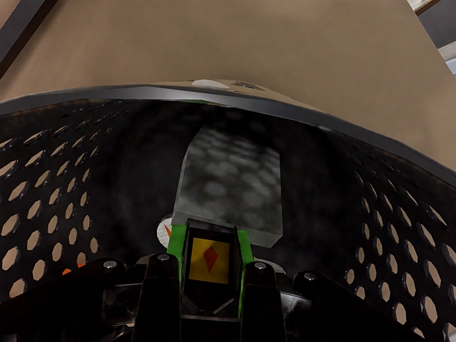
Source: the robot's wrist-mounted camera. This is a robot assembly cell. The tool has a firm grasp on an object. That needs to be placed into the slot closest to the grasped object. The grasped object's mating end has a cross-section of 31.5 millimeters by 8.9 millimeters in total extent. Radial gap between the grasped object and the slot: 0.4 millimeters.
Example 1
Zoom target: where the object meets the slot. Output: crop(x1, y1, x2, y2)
crop(100, 130, 300, 330)
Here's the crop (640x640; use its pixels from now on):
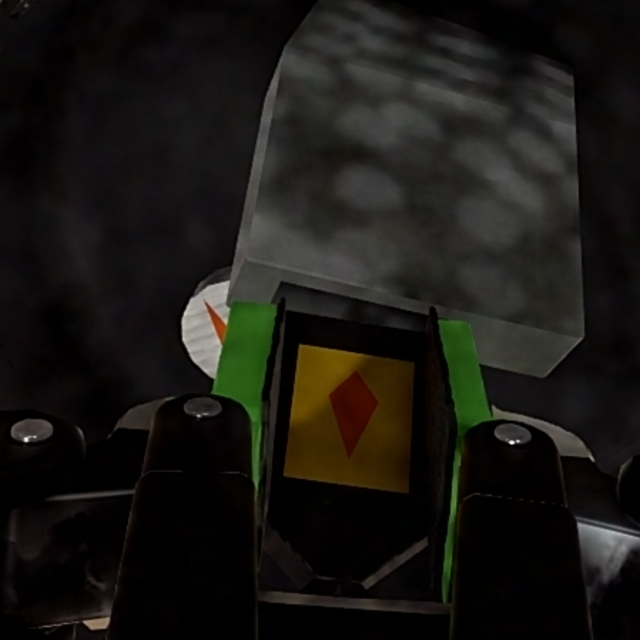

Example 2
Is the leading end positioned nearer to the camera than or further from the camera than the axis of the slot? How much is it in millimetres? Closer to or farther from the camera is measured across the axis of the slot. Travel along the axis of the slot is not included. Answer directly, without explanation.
10 mm nearer

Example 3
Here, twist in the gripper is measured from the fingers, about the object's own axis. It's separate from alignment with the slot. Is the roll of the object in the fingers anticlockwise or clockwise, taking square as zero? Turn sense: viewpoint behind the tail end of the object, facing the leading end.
clockwise

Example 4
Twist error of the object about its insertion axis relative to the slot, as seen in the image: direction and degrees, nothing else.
counterclockwise 5°

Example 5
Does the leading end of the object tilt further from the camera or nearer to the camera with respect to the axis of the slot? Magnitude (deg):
1° further

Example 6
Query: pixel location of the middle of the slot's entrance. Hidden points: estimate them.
(361,314)

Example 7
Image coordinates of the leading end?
(355,332)

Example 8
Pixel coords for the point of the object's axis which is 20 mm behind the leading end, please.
(345,445)

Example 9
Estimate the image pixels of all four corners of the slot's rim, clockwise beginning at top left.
(280,280), (454,321), (436,344), (268,306)

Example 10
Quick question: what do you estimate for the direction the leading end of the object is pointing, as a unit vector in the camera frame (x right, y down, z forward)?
[0.04, -0.76, 0.65]

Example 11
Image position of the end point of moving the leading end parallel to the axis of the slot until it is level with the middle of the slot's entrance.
(360,283)

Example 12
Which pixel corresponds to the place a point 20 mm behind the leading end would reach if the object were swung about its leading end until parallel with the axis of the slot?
(343,446)
